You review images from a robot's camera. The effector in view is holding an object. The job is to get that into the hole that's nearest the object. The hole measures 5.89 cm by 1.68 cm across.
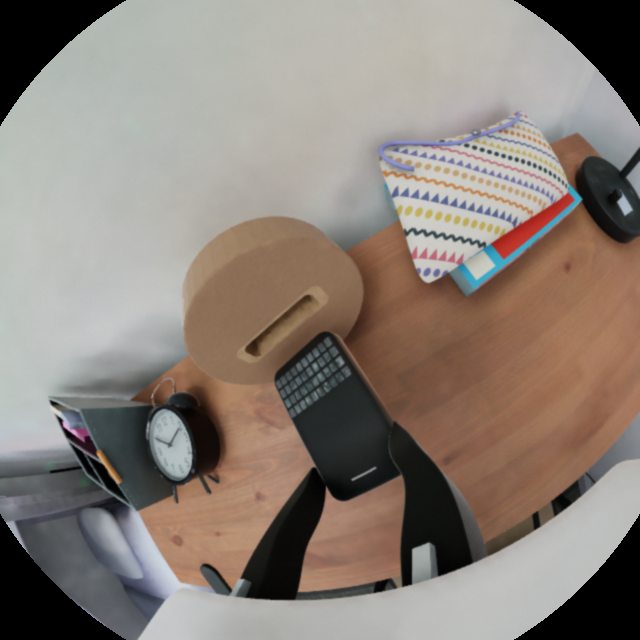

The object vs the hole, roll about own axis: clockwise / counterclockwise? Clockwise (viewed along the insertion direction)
Counterclockwise
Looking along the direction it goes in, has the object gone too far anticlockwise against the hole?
Yes
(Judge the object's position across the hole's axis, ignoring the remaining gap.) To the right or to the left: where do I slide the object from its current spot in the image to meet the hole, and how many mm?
To the left, 3.9 mm
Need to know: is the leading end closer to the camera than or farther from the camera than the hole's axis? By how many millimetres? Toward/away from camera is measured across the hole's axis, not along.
19.9 mm farther
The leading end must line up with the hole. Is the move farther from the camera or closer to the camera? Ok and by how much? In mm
19.9 mm closer
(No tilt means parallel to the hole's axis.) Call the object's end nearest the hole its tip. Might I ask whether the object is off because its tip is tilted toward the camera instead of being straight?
Yes
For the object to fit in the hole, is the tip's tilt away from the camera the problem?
No
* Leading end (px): (301, 353)
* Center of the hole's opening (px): (281, 327)
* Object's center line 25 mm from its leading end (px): (317, 383)
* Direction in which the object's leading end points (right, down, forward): [-0.46, -0.73, 0.51]
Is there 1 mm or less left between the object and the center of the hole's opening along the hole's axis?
No
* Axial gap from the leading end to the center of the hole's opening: 11.7 mm
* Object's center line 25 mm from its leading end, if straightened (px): (316, 381)
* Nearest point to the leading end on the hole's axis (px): (287, 340)
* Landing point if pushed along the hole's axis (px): (295, 341)
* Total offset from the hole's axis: 20.3 mm
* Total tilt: 8°
